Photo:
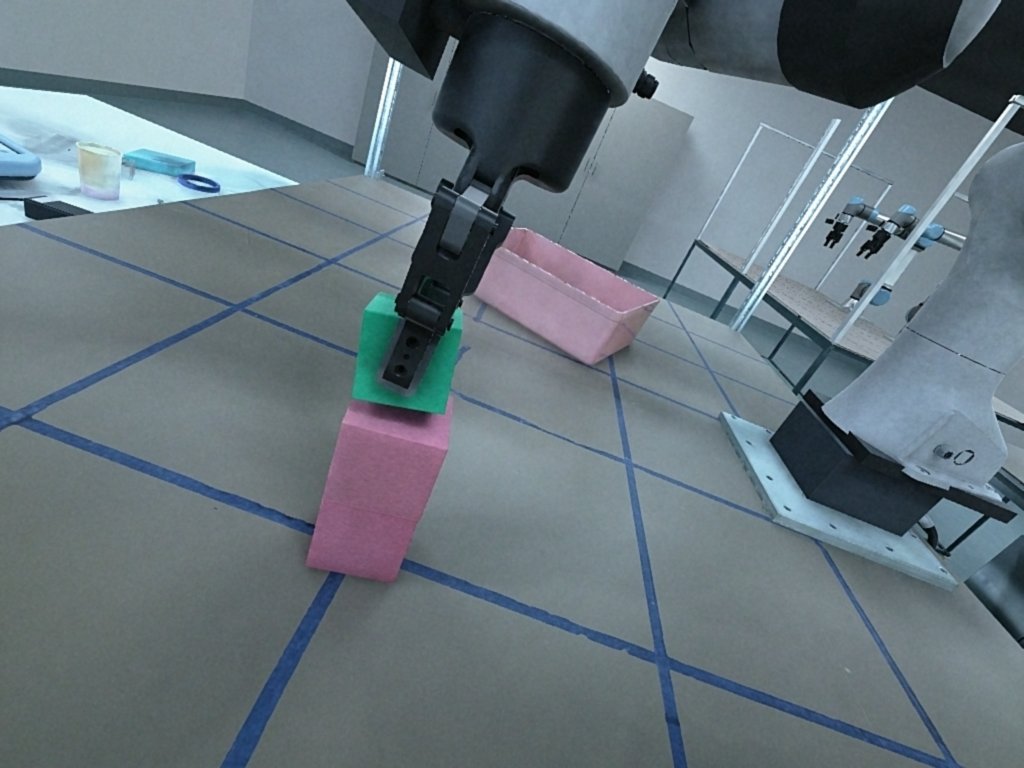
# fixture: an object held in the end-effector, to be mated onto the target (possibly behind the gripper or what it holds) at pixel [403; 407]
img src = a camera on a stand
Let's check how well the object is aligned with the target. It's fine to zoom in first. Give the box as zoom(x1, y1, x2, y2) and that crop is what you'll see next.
zoom(270, 310, 510, 550)
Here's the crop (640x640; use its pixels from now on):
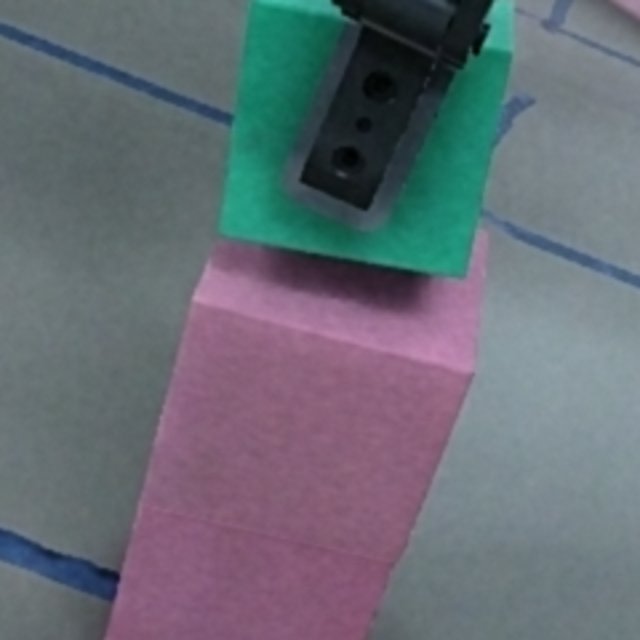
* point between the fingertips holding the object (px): (366,147)

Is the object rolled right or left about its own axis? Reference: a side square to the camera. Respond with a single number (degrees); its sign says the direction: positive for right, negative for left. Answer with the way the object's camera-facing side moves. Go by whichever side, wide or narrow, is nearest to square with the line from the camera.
-2.7
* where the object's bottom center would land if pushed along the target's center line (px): (344,255)
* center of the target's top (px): (356,260)

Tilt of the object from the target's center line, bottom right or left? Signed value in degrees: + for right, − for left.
7.2

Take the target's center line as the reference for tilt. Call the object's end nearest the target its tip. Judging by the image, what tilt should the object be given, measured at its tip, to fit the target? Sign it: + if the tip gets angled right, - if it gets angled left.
-7.2°
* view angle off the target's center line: 56.2°
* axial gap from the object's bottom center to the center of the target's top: 10.8 mm
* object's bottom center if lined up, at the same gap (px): (369,220)
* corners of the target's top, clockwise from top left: (250,159), (490,229), (476,374), (189,297)

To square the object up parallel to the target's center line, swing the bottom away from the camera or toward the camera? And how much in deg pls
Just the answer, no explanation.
away, 9.0°

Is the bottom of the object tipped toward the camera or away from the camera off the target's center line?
toward
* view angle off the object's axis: 67.3°
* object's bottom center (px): (356,215)
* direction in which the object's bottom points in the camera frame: [-0.23, 0.91, 0.33]

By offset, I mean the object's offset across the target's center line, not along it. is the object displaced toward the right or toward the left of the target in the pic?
toward the left

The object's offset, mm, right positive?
-2.9 mm

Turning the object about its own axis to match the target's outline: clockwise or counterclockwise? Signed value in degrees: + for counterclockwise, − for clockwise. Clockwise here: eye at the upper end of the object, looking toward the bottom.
0.6
